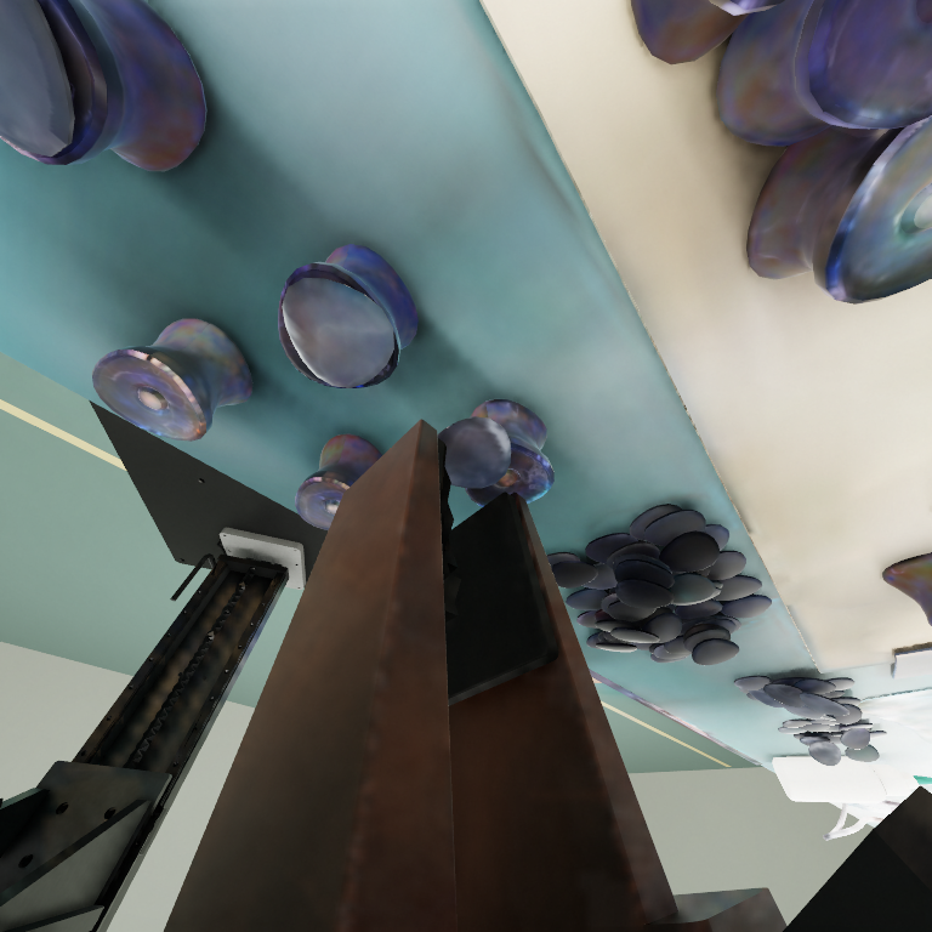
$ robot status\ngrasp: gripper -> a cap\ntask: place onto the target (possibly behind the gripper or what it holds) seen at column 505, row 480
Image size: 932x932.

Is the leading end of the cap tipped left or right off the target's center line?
left
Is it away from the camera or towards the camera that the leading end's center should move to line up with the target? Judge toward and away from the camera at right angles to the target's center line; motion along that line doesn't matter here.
away
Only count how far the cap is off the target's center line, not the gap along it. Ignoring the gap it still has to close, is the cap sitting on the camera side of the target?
Yes
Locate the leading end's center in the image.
x=469, y=454
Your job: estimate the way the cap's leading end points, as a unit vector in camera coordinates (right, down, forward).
[-0.08, -0.64, 0.77]
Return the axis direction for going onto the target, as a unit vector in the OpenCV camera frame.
[0.07, -0.65, 0.76]
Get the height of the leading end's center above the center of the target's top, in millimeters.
2.5 mm
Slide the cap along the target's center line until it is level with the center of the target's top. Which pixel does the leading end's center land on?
x=470, y=447
